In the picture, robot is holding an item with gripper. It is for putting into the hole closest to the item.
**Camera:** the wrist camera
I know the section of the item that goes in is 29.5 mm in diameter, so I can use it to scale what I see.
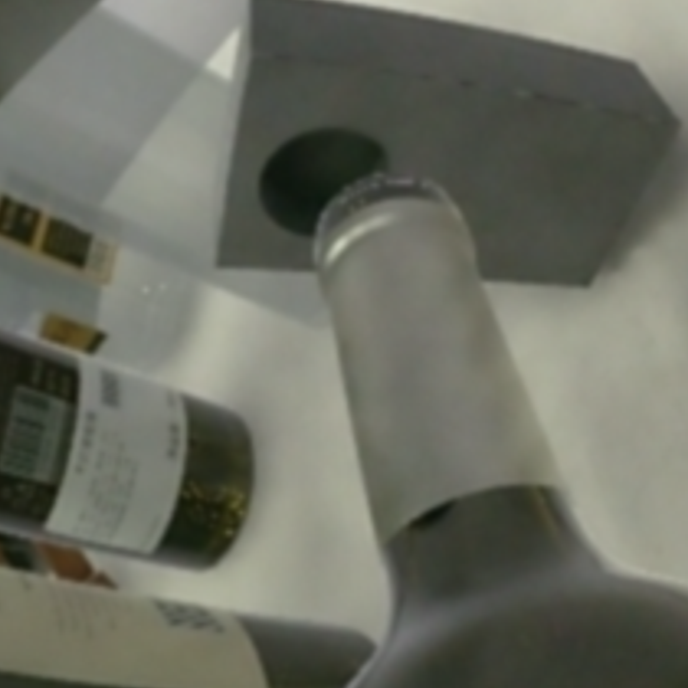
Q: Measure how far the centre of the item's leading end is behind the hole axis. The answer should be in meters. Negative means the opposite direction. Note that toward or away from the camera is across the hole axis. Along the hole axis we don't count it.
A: -0.007

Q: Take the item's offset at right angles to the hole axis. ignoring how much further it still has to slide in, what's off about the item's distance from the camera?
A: it's too close

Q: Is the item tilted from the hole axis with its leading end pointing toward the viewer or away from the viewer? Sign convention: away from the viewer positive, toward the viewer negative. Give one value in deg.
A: -0.7

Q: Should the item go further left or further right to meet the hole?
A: left

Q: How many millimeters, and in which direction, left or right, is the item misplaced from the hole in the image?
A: 10 mm, right
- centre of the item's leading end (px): [385, 226]
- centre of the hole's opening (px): [326, 185]
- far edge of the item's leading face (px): [394, 273]
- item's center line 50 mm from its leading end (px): [447, 438]
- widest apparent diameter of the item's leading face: 139 px
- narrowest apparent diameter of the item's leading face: 102 px
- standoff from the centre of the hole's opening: 0.025 m
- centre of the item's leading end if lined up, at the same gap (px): [340, 262]
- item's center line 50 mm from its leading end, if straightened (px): [442, 437]
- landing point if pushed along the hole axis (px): [366, 151]
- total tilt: 1.1°
